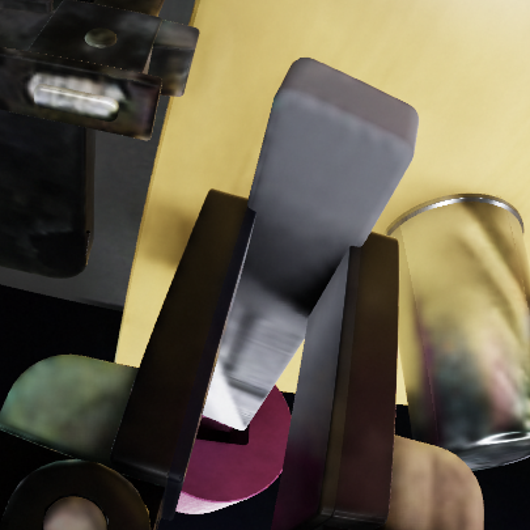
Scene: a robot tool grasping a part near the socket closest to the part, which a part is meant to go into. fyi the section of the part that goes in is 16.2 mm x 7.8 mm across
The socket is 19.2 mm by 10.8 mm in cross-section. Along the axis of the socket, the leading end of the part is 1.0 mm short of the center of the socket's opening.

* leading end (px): [224, 412]
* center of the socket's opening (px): [219, 425]
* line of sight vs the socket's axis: 19°
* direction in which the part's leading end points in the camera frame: [-0.16, 0.57, 0.80]
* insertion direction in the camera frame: [-0.28, 0.58, 0.76]
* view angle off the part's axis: 15°
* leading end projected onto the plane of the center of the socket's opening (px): [223, 412]
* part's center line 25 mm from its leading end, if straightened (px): [246, 387]
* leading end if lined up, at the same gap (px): [220, 424]
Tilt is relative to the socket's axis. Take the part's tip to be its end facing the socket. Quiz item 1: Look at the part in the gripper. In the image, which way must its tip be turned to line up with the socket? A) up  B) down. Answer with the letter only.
B
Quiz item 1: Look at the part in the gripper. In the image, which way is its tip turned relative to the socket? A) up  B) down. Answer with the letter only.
A
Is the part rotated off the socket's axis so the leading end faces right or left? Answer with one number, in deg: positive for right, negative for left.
7
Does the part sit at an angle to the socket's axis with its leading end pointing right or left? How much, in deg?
7° right
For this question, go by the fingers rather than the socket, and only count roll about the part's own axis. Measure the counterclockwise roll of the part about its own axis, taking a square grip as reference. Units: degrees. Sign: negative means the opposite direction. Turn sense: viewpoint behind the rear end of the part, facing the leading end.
-7
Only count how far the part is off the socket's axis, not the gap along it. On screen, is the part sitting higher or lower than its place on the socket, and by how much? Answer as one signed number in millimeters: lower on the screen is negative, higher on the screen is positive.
+4.2 mm
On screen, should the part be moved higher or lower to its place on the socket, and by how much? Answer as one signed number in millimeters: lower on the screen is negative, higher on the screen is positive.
-4.2 mm
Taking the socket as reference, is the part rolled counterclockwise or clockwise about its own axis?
clockwise
